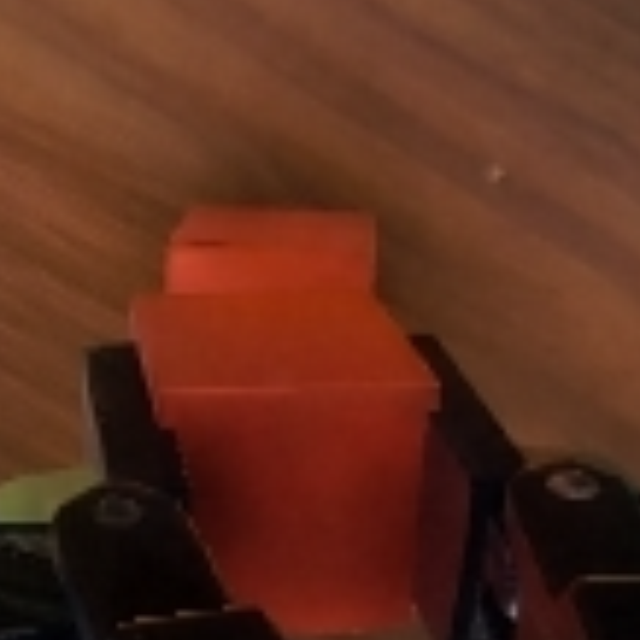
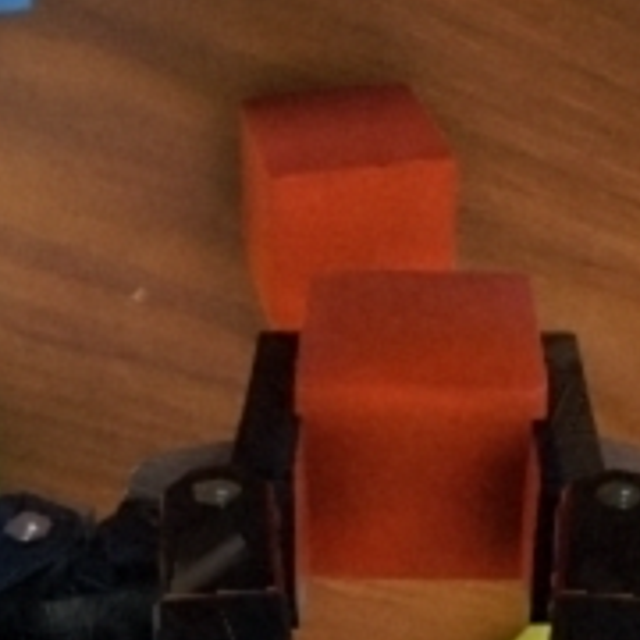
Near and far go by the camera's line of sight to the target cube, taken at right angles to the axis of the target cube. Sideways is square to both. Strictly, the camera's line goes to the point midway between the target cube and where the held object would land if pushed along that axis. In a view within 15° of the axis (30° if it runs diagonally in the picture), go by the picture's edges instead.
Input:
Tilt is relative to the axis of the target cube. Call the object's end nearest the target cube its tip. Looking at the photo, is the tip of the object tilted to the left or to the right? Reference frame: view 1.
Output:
To the left.
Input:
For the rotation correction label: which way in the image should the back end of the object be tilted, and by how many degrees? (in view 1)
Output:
Left, 16°
